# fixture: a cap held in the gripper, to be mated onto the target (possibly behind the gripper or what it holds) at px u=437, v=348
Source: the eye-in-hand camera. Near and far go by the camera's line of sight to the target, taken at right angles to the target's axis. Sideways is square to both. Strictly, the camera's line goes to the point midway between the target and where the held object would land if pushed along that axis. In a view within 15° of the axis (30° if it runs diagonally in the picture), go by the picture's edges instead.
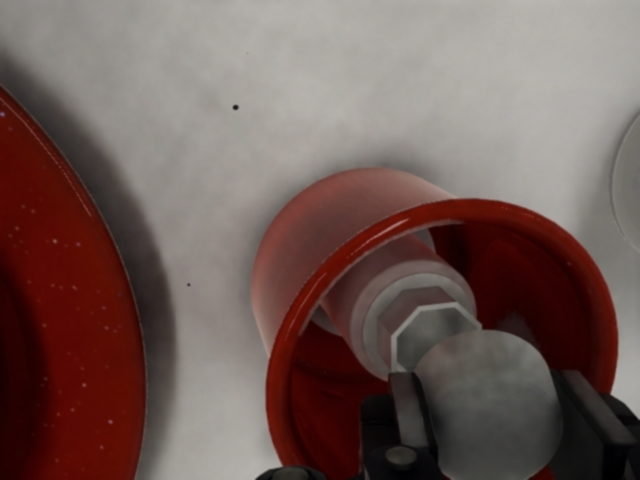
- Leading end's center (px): [479, 391]
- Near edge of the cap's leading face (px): [437, 343]
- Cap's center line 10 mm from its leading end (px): [488, 419]
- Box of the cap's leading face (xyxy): [408, 329, 551, 449]
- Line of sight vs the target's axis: 33.1 degrees
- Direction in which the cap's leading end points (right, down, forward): [0.02, -0.39, 0.92]
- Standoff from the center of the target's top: 24.3 mm
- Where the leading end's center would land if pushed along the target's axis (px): [439, 347]
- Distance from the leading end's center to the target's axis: 0.5 mm
